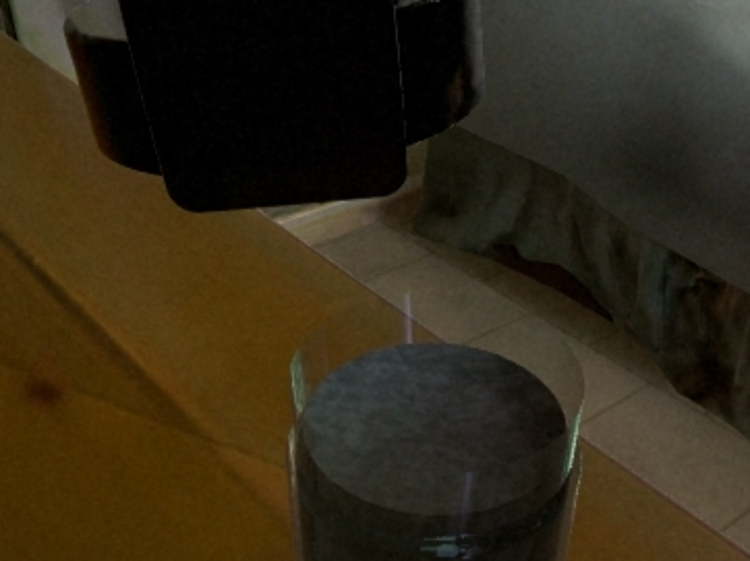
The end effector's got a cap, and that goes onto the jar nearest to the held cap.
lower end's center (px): (292, 105)
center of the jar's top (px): (434, 419)
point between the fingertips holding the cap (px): (310, 110)
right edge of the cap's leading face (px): (483, 84)
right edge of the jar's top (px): (566, 417)
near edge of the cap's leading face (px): (275, 178)
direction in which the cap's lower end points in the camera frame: [0.09, 0.82, 0.56]
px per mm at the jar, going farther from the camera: 4.7
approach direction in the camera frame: [-0.02, 0.78, 0.62]
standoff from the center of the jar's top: 42 mm
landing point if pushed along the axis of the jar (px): (310, 388)

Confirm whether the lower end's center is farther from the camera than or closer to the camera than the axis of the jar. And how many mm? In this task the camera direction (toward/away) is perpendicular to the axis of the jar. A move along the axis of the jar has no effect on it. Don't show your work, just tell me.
farther, 7 mm

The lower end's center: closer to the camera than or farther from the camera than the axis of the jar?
farther

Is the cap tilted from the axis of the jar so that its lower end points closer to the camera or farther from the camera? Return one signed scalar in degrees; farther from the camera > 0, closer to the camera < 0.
-4.2

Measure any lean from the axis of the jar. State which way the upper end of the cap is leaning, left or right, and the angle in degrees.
Left, 6.6 degrees

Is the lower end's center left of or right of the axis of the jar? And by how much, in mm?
left, 17 mm
